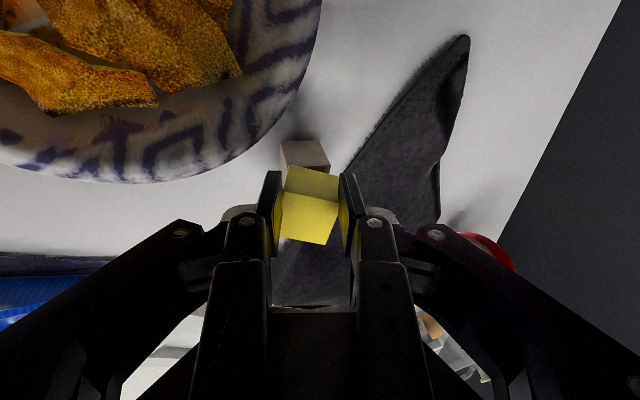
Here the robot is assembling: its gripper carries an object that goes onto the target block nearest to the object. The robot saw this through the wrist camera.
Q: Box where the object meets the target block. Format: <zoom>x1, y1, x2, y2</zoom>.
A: <zoom>240, 150, 340, 250</zoom>
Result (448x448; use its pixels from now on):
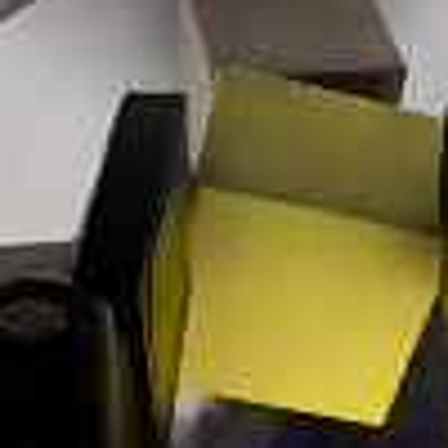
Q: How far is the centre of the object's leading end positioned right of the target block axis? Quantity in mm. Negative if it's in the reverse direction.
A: -2.3
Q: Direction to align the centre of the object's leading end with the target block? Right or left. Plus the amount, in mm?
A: 2.3 mm right
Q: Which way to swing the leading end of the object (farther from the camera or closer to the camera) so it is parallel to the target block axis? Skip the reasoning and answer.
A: Closer
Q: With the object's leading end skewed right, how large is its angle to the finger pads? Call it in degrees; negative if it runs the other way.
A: 0
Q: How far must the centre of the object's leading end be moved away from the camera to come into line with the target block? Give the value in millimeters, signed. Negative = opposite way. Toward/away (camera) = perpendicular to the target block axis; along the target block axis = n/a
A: -1.1
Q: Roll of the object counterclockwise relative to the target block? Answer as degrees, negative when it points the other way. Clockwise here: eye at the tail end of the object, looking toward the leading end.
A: -9
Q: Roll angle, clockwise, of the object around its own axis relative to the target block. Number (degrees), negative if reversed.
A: 9
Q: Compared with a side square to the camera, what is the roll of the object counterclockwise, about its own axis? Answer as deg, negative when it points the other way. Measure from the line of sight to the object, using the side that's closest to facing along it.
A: -15
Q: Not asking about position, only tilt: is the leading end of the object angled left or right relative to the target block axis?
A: Right
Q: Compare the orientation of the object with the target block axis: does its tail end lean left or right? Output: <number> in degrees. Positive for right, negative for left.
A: -11
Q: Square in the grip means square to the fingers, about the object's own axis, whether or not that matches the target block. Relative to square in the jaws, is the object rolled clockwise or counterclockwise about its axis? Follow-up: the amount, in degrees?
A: 15° clockwise
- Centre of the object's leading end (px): (304, 183)
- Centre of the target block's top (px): (304, 138)
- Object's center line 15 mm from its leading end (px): (304, 247)
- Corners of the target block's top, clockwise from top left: (211, 77), (411, 67), (384, 191), (201, 206)
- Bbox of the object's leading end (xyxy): [172, 60, 445, 291]
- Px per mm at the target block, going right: 7.3
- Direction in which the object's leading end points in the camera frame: [-0.04, -0.55, 0.83]
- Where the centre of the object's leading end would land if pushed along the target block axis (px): (291, 150)
